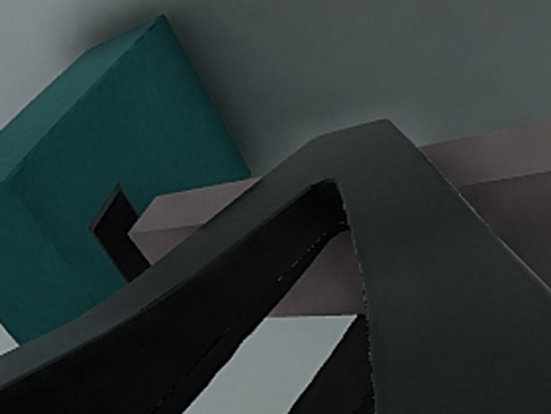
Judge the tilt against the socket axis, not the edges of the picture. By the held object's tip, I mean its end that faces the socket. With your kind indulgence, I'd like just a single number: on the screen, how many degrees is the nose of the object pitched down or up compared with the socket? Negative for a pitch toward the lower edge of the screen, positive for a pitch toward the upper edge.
+6°
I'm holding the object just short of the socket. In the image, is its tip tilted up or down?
Up
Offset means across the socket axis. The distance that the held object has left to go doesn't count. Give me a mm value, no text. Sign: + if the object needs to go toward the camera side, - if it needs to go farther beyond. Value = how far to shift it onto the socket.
-7
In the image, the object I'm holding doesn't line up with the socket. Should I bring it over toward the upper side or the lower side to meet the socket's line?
upper
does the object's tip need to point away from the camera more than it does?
no
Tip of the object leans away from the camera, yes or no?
Yes
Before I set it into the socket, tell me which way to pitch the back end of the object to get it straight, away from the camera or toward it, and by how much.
Away from the camera by 13°
